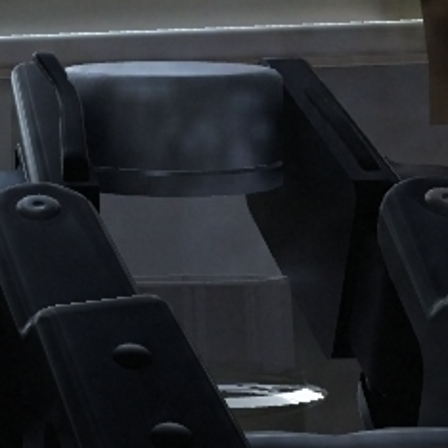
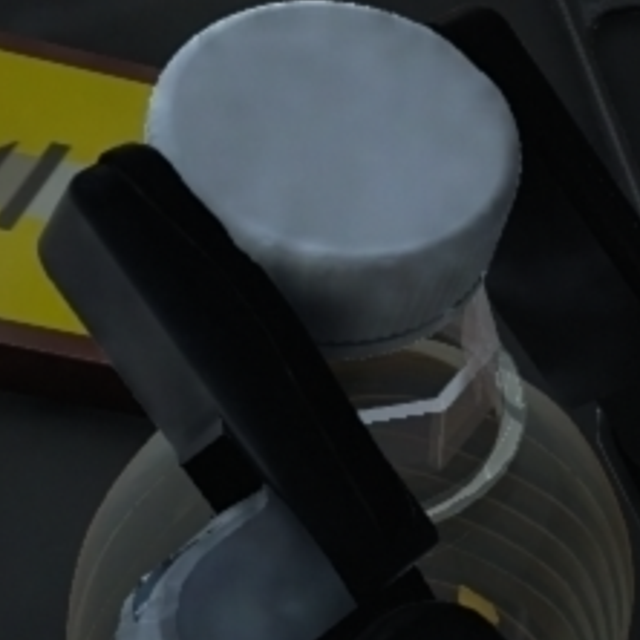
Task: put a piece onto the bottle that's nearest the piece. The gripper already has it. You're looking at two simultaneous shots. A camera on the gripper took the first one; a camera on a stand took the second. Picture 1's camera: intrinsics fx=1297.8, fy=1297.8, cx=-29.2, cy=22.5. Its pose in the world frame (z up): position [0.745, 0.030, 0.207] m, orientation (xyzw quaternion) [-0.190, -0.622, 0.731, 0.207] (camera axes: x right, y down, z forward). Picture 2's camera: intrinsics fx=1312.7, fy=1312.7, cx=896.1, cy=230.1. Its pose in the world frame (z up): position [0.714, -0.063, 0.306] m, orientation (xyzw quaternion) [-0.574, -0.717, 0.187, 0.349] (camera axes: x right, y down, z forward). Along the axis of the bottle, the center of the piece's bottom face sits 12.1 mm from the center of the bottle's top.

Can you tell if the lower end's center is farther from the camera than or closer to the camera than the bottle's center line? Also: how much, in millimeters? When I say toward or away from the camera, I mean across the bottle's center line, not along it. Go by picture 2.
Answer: farther, 2.5 mm

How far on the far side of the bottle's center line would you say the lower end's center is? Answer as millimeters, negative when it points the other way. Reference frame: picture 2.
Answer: +2.5

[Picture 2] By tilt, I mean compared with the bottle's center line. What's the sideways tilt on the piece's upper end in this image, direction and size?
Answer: Right, 7°

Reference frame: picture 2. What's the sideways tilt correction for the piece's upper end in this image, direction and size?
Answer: Left, 7°

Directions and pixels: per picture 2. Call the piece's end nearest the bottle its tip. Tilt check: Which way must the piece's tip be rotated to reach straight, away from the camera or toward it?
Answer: The tip must be rotated 8° toward the camera.

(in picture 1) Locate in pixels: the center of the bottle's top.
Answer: (192, 278)

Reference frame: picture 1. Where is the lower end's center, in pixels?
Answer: (168, 179)

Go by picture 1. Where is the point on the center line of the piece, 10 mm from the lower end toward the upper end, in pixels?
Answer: (167, 100)

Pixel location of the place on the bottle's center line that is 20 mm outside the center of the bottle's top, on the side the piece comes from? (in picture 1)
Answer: (184, 114)

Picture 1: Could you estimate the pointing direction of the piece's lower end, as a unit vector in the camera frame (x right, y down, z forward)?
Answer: [0.01, 1.00, 0.03]

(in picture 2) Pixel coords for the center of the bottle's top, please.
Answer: (374, 325)

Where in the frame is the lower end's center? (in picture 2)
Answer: (327, 220)

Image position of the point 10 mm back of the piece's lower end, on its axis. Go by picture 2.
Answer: (341, 153)

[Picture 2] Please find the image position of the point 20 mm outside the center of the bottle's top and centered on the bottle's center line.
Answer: (378, 179)

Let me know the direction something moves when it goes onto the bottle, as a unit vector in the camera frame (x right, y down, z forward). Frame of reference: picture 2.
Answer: [-0.29, 0.67, 0.69]

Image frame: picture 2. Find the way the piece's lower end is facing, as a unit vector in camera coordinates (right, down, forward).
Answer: [-0.43, 0.55, 0.72]

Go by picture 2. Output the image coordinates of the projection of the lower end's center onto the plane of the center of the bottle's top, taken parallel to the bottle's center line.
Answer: (329, 305)

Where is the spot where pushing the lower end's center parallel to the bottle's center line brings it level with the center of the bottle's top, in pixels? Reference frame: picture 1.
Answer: (172, 277)
